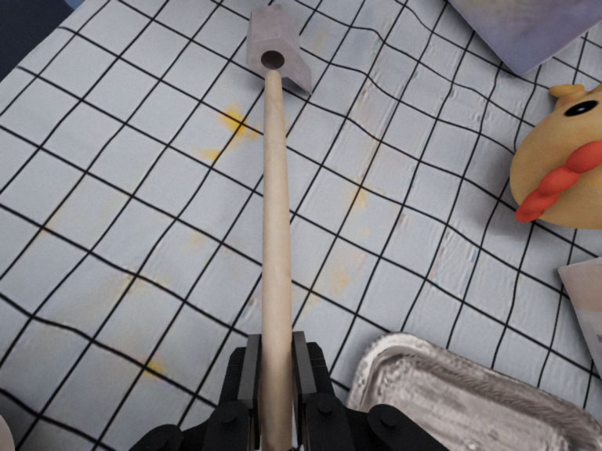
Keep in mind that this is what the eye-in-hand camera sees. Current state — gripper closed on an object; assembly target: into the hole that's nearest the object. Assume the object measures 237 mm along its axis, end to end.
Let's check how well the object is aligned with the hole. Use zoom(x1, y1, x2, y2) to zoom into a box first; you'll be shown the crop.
zoom(220, 40, 330, 150)
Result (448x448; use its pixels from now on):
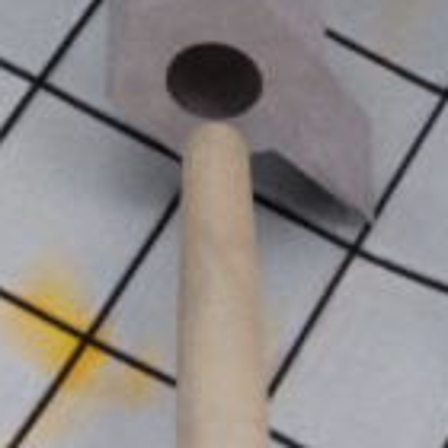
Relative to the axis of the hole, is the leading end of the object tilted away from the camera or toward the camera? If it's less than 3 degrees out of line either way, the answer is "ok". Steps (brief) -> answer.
If it were straight, the object would be seen about 48° from end-on
It's seen about 34° from end-on
Its rear end leans 48 - 34 = 14° toward the camera, so its leading end points away from the camera
=> away
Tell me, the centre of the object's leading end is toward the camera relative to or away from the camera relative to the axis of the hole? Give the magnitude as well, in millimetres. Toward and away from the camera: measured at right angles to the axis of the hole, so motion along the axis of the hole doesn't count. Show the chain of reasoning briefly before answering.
Leading end at [215, 150], hole at [214, 83]
Gap along the axis ≈ 12.6 mm
Pushed straight in, it lands at [215, 92]
Its miss has a component of 8.5 px away from the camera
Scale that way ≈ 4.47 px/mm
Offset = 8.5 / 4.47 = 1.9 mm
=> 1.9 mm away
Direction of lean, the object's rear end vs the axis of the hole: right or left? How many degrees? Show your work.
Leading end at [215, 150]
50 mm back along its center line: [217, 350]
If it were straight, that would be at [218, 397]
The difference has a component of 0.5 px left
At about 6.06 px/mm, that's 0.5 / 6.06 = 0.1 mm
Its rear end leans asin(0.1 / 50) = 0° that way
=> 0 degrees
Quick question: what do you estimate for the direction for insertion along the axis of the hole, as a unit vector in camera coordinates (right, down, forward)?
[-0.03, -0.98, 0.22]
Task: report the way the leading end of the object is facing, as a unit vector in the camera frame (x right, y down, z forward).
[-0.05, -0.90, 0.44]
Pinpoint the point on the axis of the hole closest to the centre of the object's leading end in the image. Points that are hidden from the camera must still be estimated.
[215, 141]
